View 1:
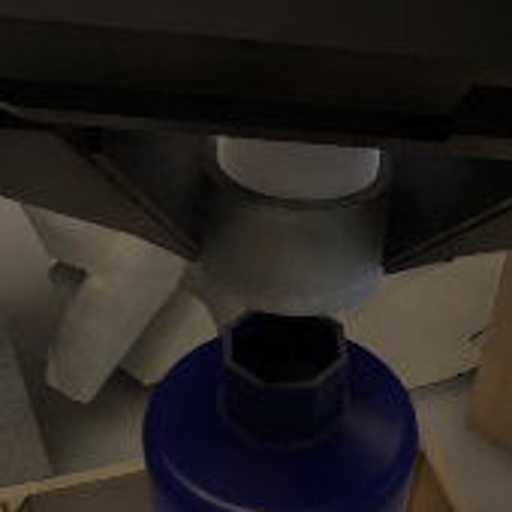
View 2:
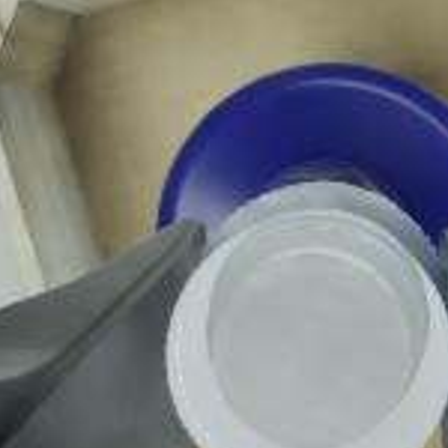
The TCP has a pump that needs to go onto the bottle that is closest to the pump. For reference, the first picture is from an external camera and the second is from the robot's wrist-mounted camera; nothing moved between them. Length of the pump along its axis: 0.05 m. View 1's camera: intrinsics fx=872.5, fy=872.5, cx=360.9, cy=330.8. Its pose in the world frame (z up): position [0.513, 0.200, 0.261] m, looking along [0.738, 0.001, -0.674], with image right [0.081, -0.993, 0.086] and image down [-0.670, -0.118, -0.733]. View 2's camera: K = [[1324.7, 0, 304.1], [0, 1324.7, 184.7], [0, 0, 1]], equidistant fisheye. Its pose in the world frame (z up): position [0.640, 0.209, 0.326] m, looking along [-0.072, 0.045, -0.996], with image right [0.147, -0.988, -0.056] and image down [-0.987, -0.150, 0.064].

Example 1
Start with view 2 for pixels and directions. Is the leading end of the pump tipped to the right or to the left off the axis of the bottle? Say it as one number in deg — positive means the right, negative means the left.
-1
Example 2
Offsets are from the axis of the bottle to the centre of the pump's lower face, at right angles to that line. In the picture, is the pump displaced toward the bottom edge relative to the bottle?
Yes
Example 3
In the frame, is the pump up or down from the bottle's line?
It's down from the line in the frame.
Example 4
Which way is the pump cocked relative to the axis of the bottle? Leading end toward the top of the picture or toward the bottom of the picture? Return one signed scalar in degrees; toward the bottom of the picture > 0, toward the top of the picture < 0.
4
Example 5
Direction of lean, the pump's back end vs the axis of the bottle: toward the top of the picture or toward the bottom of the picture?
up
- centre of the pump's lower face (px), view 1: (292, 260)
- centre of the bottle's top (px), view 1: (284, 343)
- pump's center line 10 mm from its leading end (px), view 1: (296, 202)
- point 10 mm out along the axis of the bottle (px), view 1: (286, 298)
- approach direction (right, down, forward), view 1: [-0.09, 0.73, 0.67]
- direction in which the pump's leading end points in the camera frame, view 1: [-0.10, 0.78, 0.62]
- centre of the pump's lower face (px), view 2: (321, 305)
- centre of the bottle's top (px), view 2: (324, 258)
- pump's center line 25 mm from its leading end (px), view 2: (316, 327)
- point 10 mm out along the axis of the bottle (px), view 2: (321, 268)
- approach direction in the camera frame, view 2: [0.06, -0.06, 1.00]
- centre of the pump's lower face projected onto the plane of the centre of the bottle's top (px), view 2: (328, 281)
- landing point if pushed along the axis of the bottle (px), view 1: (288, 355)
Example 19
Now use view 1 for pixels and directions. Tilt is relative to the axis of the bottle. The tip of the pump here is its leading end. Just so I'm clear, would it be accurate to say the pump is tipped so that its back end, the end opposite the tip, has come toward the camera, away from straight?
No
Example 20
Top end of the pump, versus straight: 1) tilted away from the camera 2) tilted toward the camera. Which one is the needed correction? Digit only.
2
